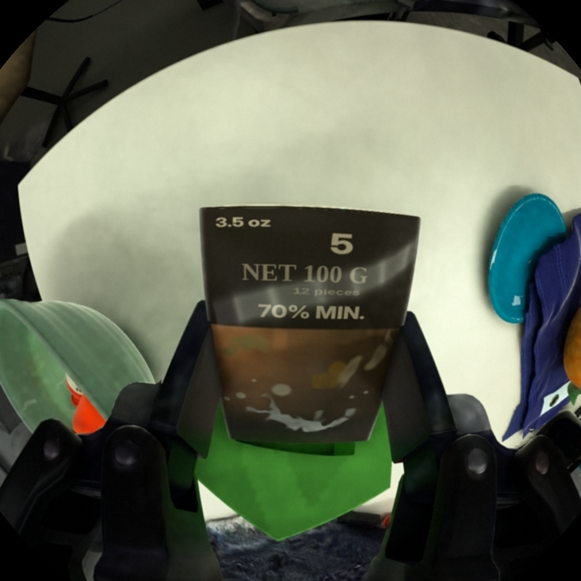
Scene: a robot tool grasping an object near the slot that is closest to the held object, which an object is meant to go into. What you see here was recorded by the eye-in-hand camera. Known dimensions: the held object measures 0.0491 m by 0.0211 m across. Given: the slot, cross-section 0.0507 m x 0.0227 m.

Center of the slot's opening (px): (296,425)
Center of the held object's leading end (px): (299,422)
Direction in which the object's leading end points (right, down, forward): [-0.02, 0.94, 0.35]
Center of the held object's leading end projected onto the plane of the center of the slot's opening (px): (296,425)
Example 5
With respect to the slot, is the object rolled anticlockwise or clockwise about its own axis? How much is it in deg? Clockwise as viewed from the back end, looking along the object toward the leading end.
Anticlockwise, 5°
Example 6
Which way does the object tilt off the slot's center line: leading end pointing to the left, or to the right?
Right
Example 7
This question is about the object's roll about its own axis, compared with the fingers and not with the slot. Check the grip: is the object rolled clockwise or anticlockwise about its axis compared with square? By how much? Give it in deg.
Anticlockwise, 1°
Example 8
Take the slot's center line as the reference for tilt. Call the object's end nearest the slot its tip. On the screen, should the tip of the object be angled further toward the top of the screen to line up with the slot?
Yes
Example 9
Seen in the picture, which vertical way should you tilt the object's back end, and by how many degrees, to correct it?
Down, 31°
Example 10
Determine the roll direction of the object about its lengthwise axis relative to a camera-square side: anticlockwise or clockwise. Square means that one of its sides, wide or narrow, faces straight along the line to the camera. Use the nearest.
Anticlockwise
